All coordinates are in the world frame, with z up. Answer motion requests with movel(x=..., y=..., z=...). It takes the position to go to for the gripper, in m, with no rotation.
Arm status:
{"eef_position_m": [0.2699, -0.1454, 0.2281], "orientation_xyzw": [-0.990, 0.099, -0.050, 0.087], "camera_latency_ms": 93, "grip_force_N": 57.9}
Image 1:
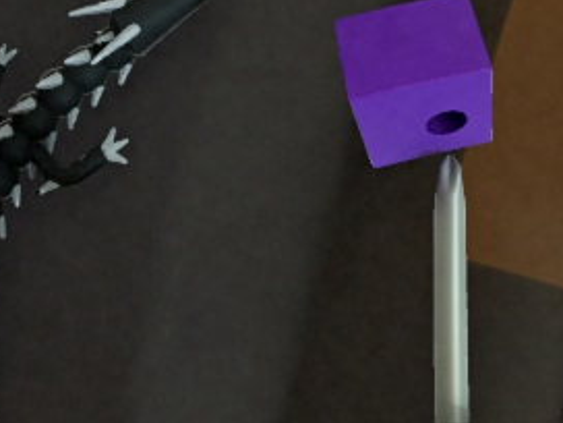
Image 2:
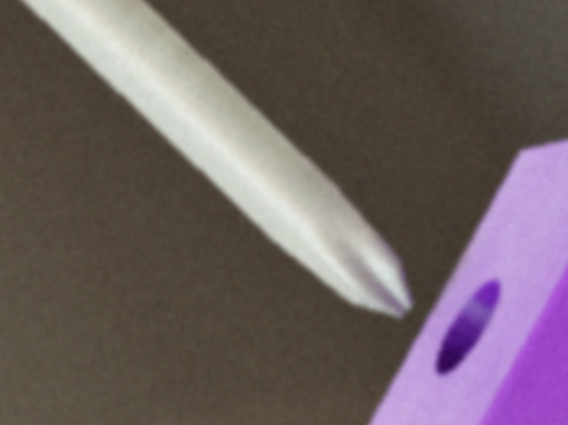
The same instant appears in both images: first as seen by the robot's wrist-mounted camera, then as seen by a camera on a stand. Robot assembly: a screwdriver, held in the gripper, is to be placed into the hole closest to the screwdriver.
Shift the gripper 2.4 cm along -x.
movel(x=0.2459, y=-0.1454, z=0.2281)
